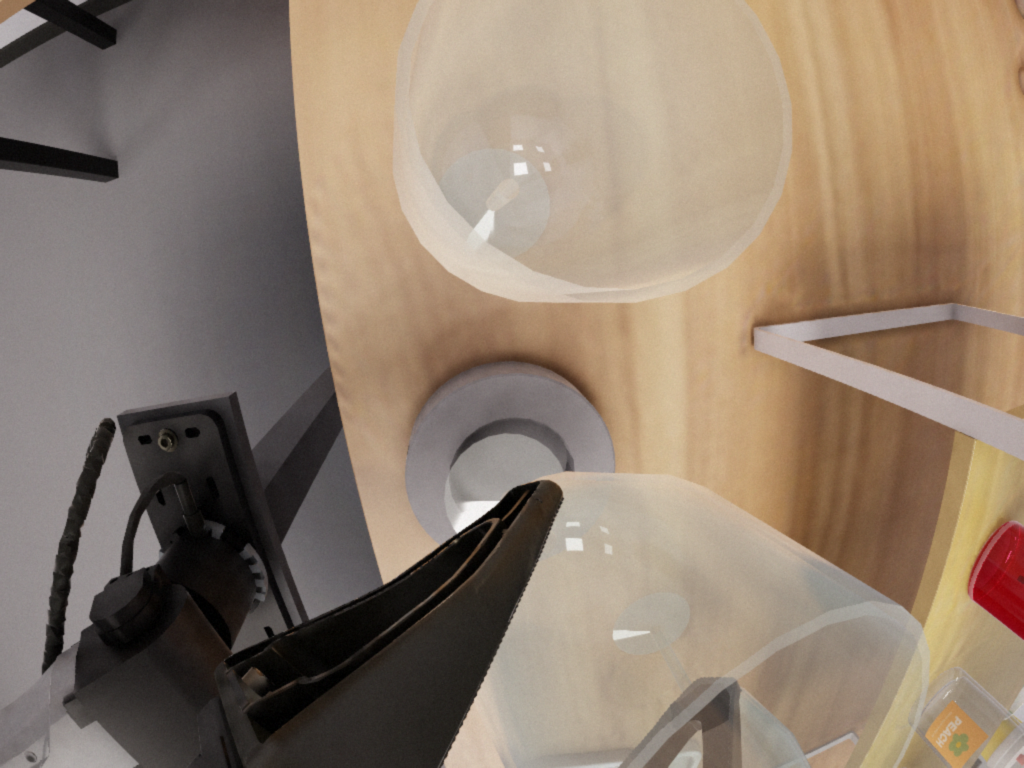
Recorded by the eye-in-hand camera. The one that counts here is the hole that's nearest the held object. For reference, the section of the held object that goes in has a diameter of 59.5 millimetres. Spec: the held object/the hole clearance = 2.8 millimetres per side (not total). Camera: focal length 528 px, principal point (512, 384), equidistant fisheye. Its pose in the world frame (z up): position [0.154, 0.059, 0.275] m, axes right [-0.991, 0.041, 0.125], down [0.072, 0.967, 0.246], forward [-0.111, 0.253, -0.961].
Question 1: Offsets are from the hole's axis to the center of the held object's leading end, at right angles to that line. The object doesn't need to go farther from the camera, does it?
Yes, it does.
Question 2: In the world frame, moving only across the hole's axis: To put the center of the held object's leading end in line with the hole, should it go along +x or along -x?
-x
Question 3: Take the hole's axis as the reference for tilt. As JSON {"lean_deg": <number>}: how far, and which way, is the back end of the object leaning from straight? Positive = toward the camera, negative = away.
{"lean_deg": 11}
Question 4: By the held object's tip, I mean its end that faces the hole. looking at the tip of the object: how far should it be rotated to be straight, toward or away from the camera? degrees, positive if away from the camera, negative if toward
-11°
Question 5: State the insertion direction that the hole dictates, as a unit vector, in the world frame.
[0.00, 0.00, -1.00]
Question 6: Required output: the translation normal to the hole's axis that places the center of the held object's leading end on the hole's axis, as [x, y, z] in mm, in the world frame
[-5.4, 1.1, 0.0]
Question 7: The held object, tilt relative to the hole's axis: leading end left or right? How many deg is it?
left, 8°
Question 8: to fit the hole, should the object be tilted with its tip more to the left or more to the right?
right
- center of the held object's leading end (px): (507, 495)
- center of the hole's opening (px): (512, 478)
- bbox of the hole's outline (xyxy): [448, 417, 575, 533]
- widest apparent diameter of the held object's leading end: 125 px
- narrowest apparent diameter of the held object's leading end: 119 px
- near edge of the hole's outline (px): (496, 420)
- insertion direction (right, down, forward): [-0.13, -0.25, 0.96]
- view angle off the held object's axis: 18°
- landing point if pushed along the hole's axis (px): (502, 477)
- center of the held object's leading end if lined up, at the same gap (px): (518, 496)
